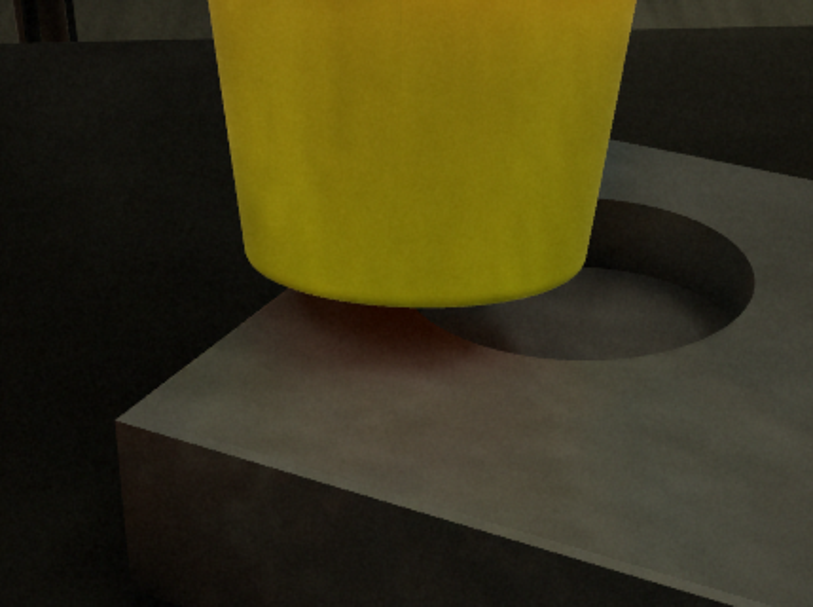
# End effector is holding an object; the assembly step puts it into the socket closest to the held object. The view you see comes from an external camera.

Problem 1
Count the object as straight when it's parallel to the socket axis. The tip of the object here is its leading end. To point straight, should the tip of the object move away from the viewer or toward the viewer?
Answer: away
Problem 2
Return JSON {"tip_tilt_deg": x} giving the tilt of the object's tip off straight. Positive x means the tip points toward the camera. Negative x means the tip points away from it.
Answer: {"tip_tilt_deg": 11}
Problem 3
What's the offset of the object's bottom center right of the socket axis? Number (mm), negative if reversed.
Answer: -26.7
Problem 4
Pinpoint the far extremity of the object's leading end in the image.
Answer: x=421, y=216
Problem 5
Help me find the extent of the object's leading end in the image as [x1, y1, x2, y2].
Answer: [246, 216, 583, 311]
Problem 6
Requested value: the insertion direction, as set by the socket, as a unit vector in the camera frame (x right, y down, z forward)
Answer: [0.00, 0.88, 0.47]
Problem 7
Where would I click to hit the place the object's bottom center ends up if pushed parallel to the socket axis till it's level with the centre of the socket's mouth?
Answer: x=416, y=292
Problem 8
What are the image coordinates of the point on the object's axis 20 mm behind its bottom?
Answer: x=419, y=139
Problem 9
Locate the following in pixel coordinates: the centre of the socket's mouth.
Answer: x=577, y=272
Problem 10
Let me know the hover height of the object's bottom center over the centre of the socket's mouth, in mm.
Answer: 5.9
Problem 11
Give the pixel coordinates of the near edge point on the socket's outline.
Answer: x=583, y=360
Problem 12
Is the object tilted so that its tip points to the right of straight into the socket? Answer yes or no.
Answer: no
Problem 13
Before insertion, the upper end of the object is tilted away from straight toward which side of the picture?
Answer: Right
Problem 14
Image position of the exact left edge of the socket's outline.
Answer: x=398, y=270
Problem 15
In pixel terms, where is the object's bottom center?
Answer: x=415, y=260
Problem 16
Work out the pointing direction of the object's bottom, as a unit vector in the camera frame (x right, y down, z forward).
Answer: [-0.03, 0.95, 0.30]
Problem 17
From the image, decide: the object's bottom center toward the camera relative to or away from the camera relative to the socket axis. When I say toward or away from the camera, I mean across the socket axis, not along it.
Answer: Toward
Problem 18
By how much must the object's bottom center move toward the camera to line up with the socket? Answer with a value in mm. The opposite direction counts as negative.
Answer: -7.7
